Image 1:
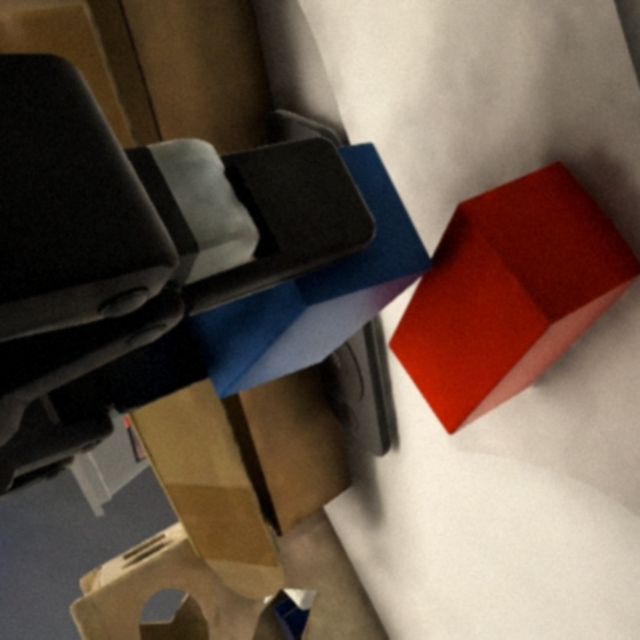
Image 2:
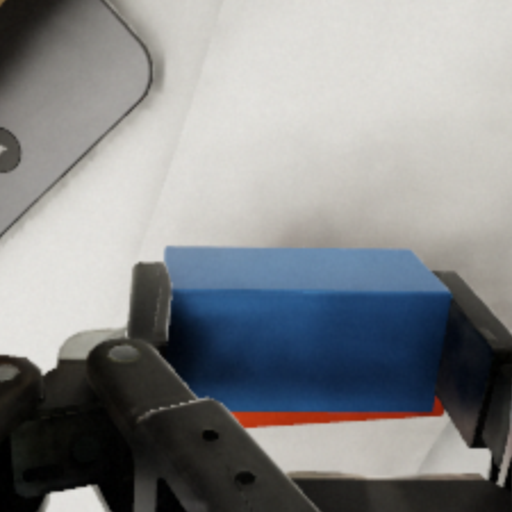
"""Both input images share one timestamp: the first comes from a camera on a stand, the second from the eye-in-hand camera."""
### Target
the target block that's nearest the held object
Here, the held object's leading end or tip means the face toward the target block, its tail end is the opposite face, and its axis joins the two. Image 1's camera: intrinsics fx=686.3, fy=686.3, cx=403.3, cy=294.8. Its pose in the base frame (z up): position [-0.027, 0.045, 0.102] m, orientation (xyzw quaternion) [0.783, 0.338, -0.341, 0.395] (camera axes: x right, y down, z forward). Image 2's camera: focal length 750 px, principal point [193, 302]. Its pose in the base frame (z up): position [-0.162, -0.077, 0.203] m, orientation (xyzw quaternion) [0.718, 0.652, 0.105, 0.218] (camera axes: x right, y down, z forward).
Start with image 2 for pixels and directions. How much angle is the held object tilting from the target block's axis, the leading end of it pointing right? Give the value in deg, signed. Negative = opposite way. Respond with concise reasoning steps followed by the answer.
Leading end at [284, 301]
20 mm back along its center line: [297, 336]
If it were straight, that would be at [282, 342]
The difference has a component of 15.4 px right
At about 4.62 px/mm, that's 15.4 / 4.62 = 3.3 mm
Its tail end leans asin(3.3 / 20) = 9° that way, so its leading end points left
So: -9
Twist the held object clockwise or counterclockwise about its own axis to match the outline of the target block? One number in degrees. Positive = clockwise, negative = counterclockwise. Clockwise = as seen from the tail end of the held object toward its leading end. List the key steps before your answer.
Across its leading end, its midline runs from [163, 300] to [404, 303]
Matched to the target block, that would run from [165, 321] to [405, 281]
So it's rolled about 11° clockwise
So: -11
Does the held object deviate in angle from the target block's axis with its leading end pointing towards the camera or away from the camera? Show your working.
Leading end at [284, 301]
20 mm back along its center line: [297, 336]
If it were straight, that would be at [282, 342]
The difference has a component of 5.4 px towards the camera
At about 3.99 px/mm, that's 5.4 / 3.99 = 1.4 mm
Its tail end leans asin(1.4 / 20) = 4° that way, so its leading end points away from the camera
So: away
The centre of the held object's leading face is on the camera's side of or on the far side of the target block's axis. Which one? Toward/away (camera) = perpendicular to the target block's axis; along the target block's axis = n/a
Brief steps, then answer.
Image 2: leading end at [284, 301], target block at [327, 381]
Image 1: leading end at [344, 265], target block at [452, 336]
Let g be the gap along the axis, d the offset away from image 2's camera, and s the offset to the right in image 2
s ≈ -10.9 mm
In image 2 it looks -19.5 mm out along the axis: 0.54 g + 0.84 d + 0.04 s = -19.5
In image 1 it looks 13.7 mm out along the axis: 0.87 g - 0.07 d - 0.48 s = 13.7
Solving: g = 7.5 mm, d = -27.5 mm
So: camera's side
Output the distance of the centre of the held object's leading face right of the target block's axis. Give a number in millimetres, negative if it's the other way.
-10.9
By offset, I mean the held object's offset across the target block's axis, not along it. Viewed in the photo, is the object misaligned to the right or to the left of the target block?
Left
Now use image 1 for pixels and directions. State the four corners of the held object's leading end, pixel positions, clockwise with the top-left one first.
[373, 139], [436, 265], [322, 362], [278, 265]
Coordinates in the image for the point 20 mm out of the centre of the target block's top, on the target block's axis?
[373, 379]
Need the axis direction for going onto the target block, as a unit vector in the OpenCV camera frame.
[0.80, -0.39, 0.46]
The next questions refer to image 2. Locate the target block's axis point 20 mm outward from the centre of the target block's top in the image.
[329, 426]
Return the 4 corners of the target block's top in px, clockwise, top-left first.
[209, 345], [443, 325], [446, 418], [225, 431]
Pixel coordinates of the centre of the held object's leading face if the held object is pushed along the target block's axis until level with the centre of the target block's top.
[285, 288]
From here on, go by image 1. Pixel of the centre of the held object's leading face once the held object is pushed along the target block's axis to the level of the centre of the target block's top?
[371, 253]
